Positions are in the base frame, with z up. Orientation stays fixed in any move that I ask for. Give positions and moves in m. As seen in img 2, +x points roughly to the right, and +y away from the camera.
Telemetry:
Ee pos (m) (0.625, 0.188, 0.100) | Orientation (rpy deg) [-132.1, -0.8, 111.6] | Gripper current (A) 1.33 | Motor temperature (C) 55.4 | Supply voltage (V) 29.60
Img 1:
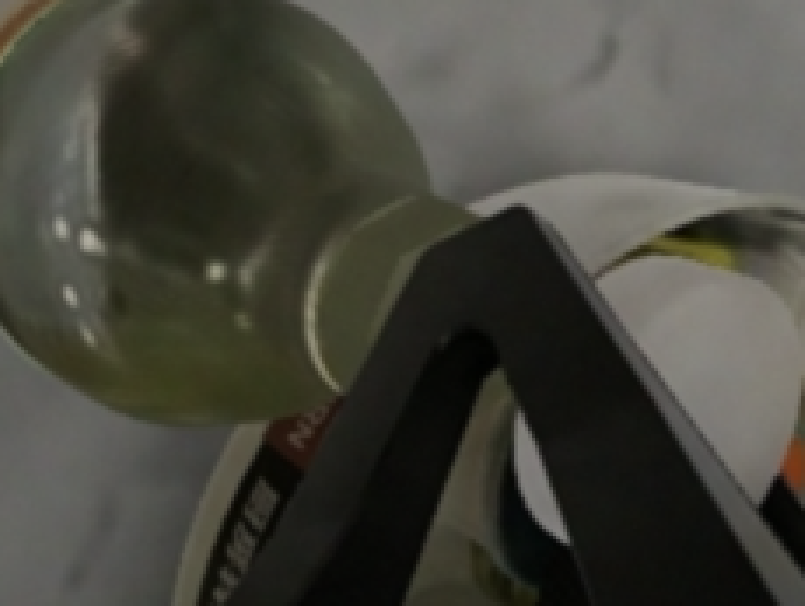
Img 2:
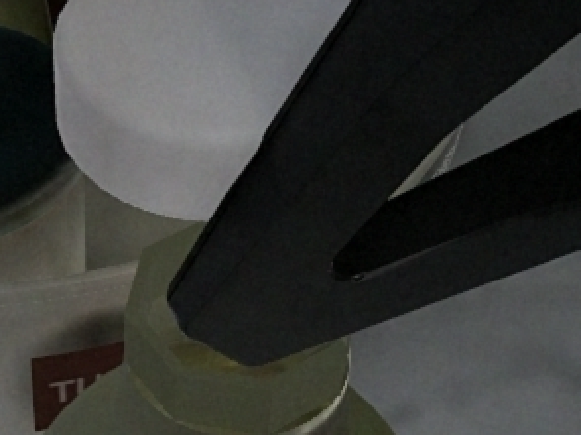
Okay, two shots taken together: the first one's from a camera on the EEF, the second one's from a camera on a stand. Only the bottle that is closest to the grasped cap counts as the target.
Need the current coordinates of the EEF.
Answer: (0.625, 0.188, 0.100)
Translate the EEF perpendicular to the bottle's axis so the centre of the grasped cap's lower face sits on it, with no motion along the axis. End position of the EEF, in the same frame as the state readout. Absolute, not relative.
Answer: (0.629, 0.181, 0.100)
